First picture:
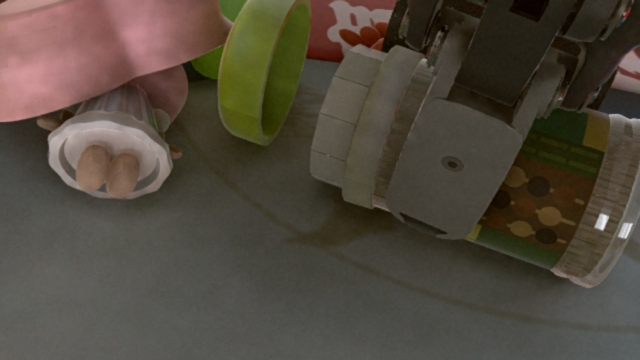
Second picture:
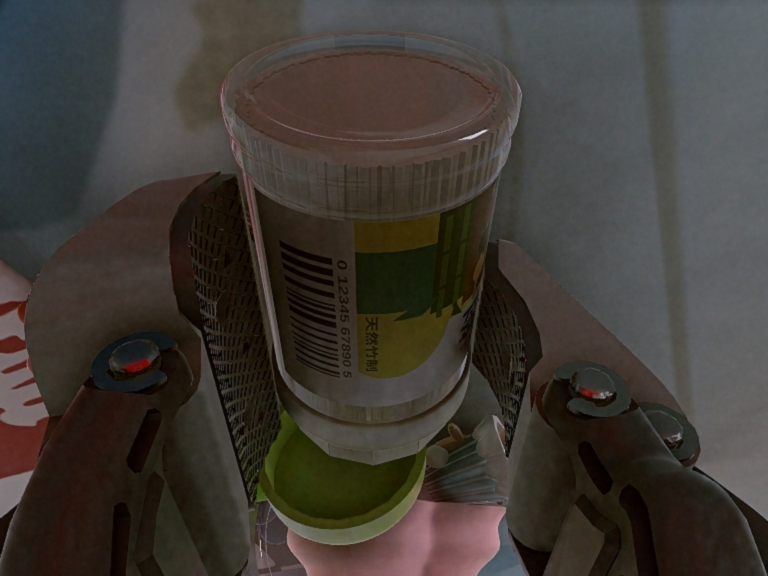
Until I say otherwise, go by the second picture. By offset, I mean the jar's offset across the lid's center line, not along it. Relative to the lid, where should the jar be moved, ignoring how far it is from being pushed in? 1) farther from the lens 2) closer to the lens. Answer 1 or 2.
2
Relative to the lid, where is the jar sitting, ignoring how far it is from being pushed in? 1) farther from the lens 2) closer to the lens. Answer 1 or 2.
1
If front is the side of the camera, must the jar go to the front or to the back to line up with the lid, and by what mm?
To the front, 0.7 mm.
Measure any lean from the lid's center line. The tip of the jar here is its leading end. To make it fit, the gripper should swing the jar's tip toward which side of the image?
Right
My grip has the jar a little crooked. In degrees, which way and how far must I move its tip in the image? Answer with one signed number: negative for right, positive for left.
-5°
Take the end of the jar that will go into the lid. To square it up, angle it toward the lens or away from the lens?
Toward the lens
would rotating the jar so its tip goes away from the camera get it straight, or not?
no
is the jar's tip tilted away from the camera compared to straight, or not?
yes
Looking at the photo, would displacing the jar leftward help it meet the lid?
Yes
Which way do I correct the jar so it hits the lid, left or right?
left
